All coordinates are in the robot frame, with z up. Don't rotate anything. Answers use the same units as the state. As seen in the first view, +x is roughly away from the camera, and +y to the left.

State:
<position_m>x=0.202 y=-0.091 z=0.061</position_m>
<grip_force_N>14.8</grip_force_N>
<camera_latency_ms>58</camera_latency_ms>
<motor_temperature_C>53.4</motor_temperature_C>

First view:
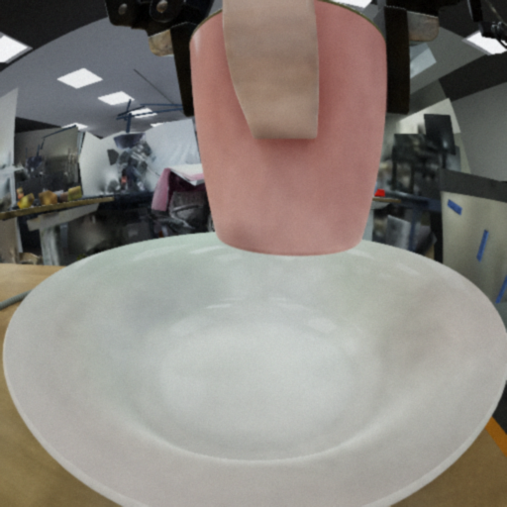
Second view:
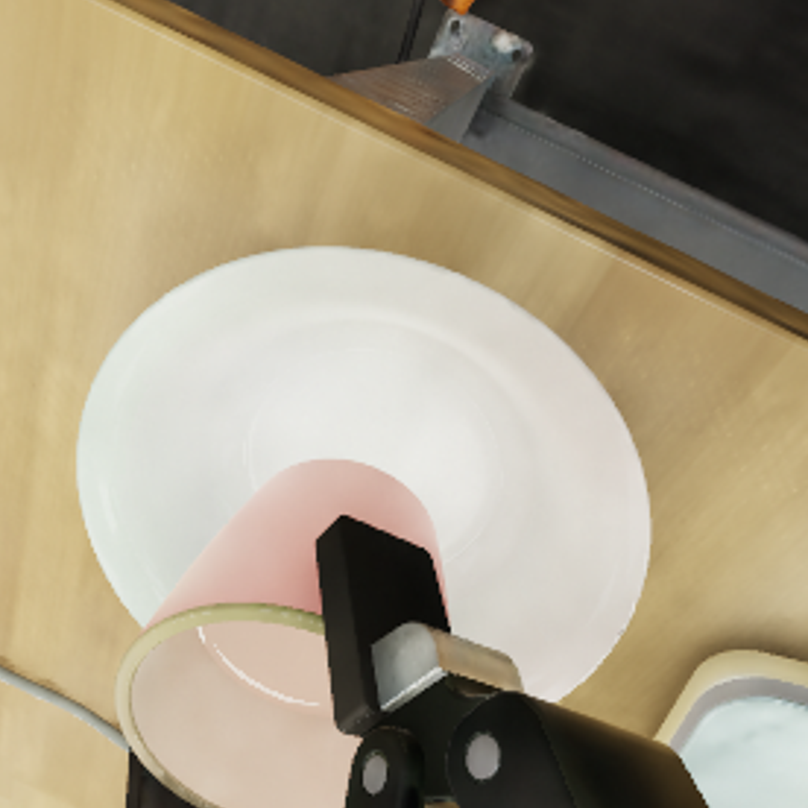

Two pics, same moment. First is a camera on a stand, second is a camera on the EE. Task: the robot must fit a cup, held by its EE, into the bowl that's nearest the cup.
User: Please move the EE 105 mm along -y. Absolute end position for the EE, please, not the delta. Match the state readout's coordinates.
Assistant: x=0.202 y=-0.196 z=0.061
